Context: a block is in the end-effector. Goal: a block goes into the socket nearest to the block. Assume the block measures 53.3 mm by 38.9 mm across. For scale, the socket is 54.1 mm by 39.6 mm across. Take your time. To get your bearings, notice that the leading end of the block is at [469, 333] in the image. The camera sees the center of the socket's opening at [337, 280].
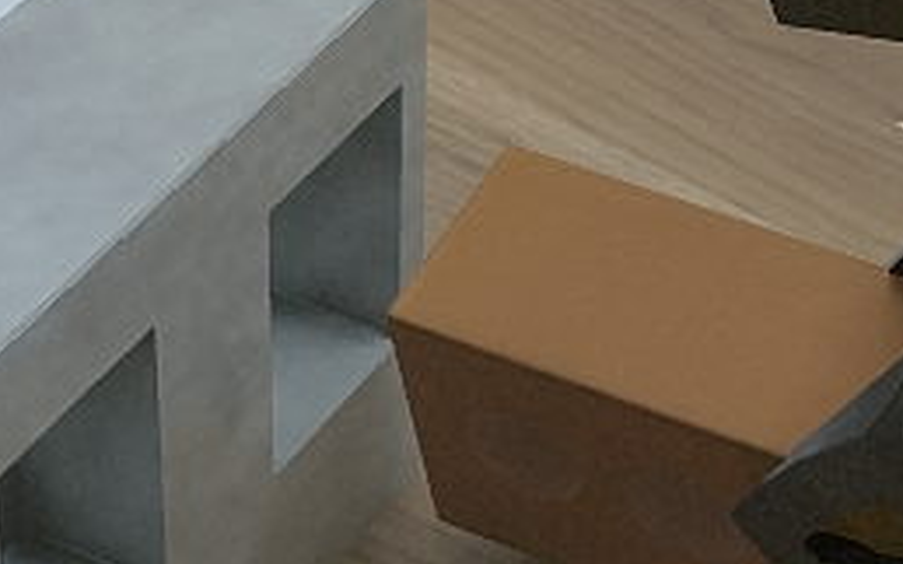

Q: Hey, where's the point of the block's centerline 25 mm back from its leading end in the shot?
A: [607, 381]
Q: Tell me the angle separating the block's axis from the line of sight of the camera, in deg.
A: 66
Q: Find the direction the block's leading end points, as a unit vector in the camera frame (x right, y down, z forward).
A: [-0.87, -0.28, 0.41]
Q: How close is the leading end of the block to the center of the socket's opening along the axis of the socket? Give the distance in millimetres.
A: 22 mm
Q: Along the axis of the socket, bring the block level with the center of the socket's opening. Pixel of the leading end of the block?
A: [351, 287]
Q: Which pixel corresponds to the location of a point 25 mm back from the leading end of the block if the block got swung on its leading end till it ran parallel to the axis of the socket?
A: [608, 386]
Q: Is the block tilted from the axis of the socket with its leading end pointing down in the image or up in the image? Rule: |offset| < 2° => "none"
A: none
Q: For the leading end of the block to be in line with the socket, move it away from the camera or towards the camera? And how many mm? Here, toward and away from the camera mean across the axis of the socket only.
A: 6 mm towards
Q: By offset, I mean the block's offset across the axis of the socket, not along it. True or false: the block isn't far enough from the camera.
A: False
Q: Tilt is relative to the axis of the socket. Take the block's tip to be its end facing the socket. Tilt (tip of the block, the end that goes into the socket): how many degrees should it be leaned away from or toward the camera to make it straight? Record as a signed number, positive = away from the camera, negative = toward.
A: -3°
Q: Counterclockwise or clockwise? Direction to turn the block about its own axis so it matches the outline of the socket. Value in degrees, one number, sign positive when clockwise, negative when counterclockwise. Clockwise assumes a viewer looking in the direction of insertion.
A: 14
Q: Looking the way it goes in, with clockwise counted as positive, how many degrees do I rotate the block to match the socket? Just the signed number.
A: +14
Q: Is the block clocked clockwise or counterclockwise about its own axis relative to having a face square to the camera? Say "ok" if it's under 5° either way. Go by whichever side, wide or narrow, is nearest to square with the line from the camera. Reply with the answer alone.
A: Clockwise
